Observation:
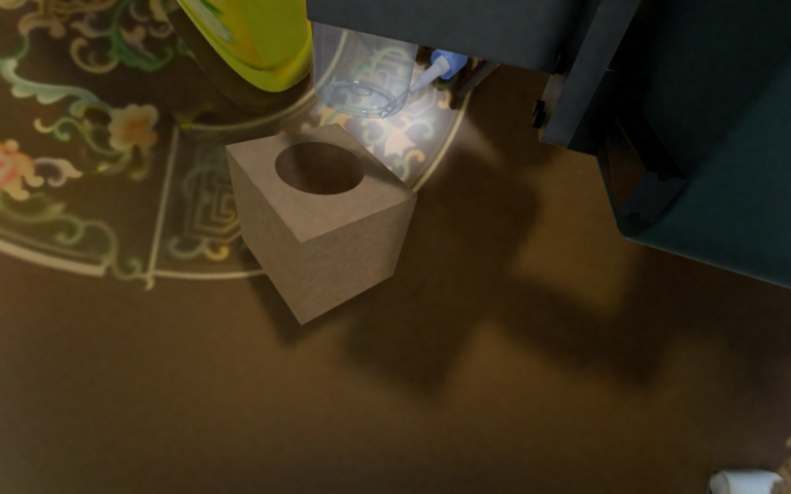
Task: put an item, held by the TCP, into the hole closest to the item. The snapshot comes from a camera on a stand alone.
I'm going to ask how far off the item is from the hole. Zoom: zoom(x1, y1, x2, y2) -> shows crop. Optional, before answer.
zoom(200, 0, 460, 260)
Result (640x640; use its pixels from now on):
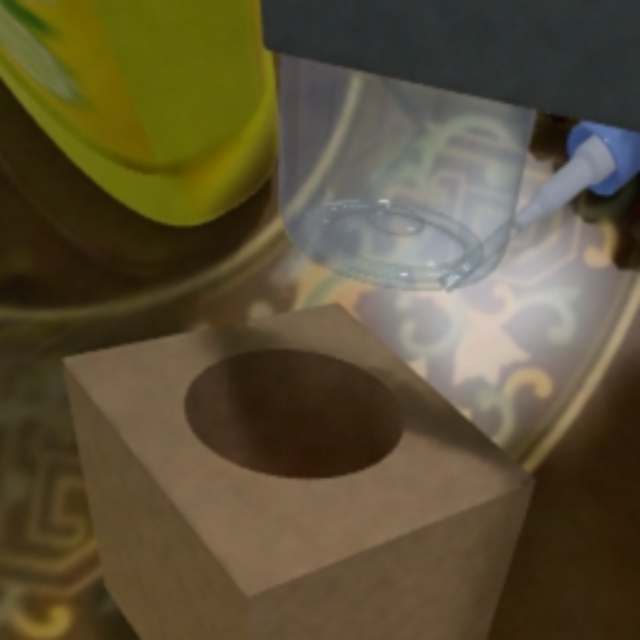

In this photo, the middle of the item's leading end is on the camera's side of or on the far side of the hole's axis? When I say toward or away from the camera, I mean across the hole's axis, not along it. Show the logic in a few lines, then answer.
Leading end at (393, 245), hole at (297, 409)
Gap along the axis ≈ 26.2 mm
Pushed straight in, it lands at (376, 389)
Its miss has a component of 29.9 px away from the camera
Scale that way ≈ 3.37 px/mm
Offset = 29.9 / 3.37 = 8.9 mm
Answer: Far side

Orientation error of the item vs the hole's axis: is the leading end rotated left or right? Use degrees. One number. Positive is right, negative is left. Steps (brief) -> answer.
Leading end at (393, 245)
20 mm back along its center line: (409, 101)
If it were straight, that would be at (411, 104)
The difference has a component of 1.7 px left
At about 7.35 px/mm, that's 1.7 / 7.35 = 0.2 mm
Its back end leans asin(0.2 / 20) = 1° that way, so its leading end points right
Answer: +1

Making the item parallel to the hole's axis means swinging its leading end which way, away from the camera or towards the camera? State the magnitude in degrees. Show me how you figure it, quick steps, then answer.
If it were straight, the item would be seen about 65° from end-on
It's seen about 68° from end-on
Its back end leans 68 - 65 = 3° away from the camera, so its leading end points towards the camera
Answer: 3° away

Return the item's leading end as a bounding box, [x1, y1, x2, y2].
[283, 202, 498, 296]

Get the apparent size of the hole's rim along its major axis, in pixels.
222

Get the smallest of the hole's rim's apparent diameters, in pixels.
128

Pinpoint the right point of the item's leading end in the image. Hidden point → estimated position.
(498, 261)

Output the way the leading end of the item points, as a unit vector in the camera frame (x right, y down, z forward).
[-0.18, 0.70, 0.69]
